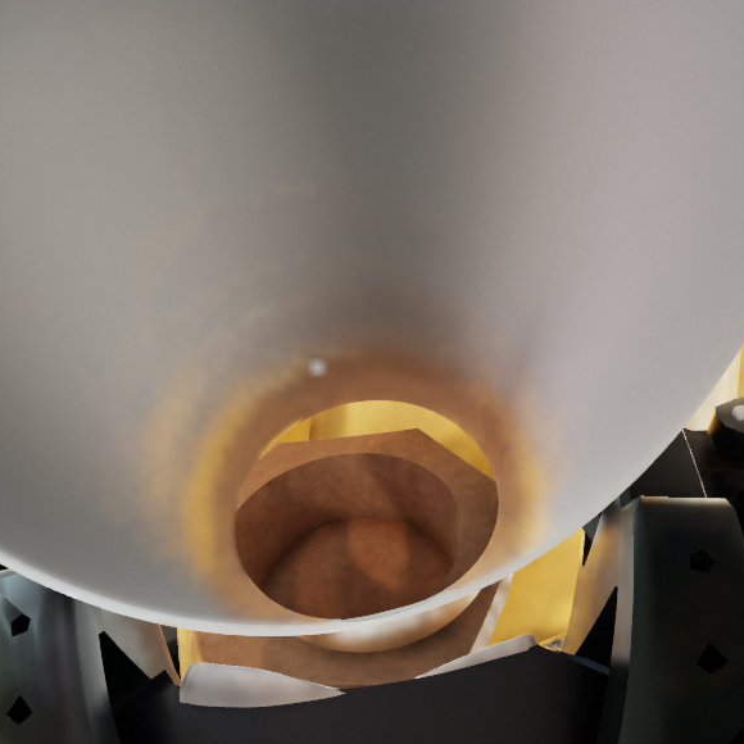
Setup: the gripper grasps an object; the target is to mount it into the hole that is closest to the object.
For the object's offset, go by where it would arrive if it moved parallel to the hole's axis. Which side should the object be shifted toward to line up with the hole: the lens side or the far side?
the far side

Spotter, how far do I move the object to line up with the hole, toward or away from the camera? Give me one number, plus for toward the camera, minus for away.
-10.7 mm

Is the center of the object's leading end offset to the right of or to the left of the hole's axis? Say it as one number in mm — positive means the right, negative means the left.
+8.9

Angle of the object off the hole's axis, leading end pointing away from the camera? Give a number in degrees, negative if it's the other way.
+22.6

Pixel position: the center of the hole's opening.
(338, 528)

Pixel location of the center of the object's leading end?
(365, 511)

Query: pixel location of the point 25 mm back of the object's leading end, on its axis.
(354, 471)

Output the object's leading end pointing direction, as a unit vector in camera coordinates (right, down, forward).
[0.15, 0.72, 0.67]

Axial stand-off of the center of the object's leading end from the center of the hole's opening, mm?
15.6 mm

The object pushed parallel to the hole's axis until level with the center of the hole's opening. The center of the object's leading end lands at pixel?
(372, 546)

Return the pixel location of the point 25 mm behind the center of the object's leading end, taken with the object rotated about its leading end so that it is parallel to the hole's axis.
(351, 439)

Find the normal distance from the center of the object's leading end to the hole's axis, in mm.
13.9
